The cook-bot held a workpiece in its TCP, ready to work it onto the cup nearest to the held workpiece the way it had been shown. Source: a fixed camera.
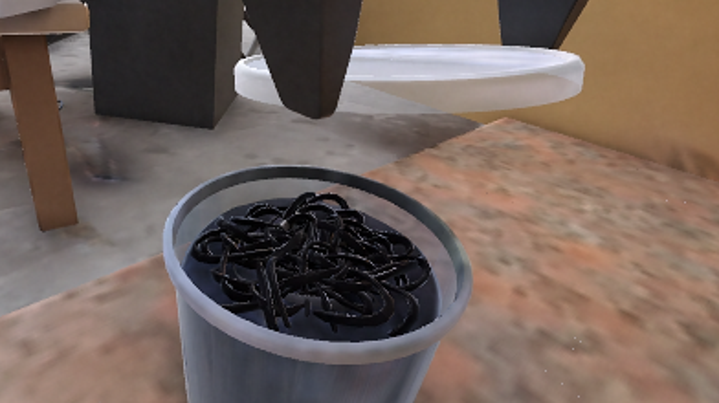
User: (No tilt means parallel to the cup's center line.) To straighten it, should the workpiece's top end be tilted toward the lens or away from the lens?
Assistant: Toward the lens, 7 degrees.
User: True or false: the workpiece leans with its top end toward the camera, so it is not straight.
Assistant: False
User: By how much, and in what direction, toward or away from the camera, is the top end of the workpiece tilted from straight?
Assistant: 7° away from the camera
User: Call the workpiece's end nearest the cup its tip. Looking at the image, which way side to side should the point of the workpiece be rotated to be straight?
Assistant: Left
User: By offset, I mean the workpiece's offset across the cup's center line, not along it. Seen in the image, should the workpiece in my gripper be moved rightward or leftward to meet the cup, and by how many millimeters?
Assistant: Leftward, 13.4 mm
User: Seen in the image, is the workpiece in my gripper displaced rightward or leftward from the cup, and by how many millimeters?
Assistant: Rightward, 13.4 mm
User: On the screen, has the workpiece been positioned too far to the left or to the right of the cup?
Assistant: It has been positioned too far to the right.
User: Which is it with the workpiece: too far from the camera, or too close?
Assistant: Too far from the camera, 18.1 mm.
